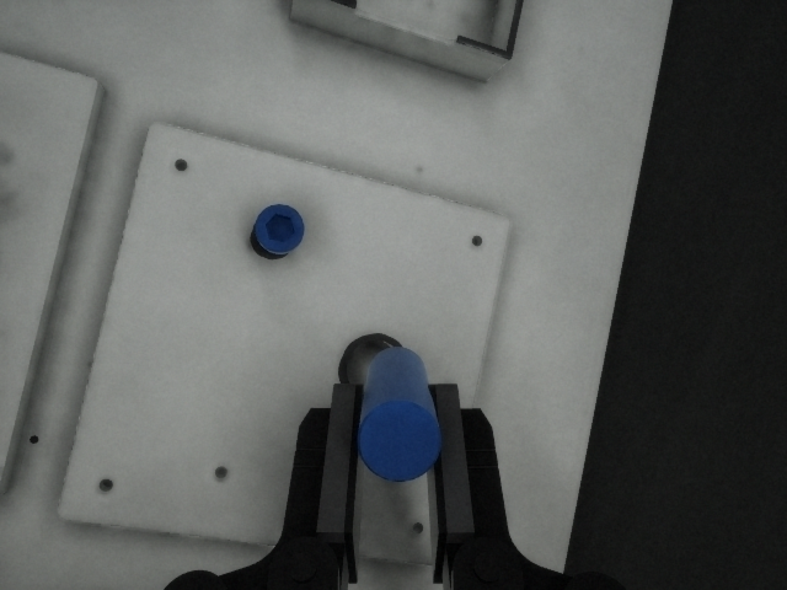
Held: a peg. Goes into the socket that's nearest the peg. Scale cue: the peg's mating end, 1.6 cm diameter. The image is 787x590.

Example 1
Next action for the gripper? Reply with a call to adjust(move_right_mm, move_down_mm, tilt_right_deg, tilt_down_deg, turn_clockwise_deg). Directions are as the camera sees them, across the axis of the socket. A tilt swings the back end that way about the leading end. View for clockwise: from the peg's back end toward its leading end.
adjust(-2.0, 0.3, 14, -8, 0)
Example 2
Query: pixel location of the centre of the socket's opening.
(375, 369)
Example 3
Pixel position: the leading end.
(397, 375)
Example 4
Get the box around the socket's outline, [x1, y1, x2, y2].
[346, 340, 403, 398]
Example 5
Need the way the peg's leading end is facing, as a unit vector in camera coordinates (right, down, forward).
[0.00, -0.12, 0.99]
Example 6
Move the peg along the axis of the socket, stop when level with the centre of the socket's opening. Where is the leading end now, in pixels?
(382, 368)
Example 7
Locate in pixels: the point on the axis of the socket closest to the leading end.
(389, 376)
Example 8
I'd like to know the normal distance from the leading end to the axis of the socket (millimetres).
2
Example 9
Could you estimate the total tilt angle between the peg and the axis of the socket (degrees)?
15.6
